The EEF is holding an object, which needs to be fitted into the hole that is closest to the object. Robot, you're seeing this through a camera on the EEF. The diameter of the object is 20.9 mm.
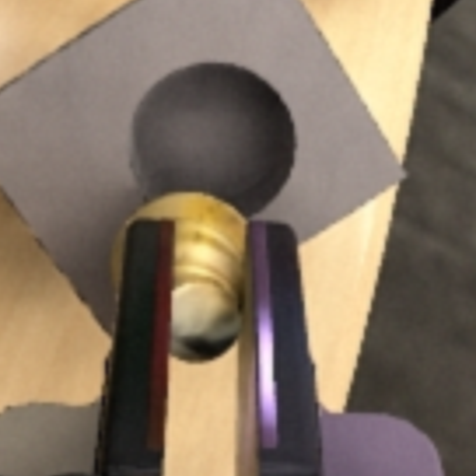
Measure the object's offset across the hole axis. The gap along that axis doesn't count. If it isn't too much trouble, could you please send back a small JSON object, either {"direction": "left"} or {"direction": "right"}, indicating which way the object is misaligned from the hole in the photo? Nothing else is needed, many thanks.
{"direction": "left"}
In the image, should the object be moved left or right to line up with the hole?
Right
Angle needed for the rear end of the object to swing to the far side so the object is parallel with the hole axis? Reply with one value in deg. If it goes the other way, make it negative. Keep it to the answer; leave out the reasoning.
5
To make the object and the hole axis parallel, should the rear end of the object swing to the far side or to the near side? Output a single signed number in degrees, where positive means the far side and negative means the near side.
5
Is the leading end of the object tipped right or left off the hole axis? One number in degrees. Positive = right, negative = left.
-2
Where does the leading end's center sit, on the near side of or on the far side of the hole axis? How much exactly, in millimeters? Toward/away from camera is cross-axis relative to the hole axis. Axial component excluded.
far side, 16 mm
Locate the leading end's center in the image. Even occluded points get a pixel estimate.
[185, 264]
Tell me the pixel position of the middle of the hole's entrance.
[212, 146]
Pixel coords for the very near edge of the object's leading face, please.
[178, 192]
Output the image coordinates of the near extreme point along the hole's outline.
[204, 62]
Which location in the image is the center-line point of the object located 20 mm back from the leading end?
[191, 312]
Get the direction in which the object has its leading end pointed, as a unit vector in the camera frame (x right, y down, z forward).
[-0.04, -0.02, 1.00]
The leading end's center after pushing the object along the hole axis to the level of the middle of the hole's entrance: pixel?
[185, 258]
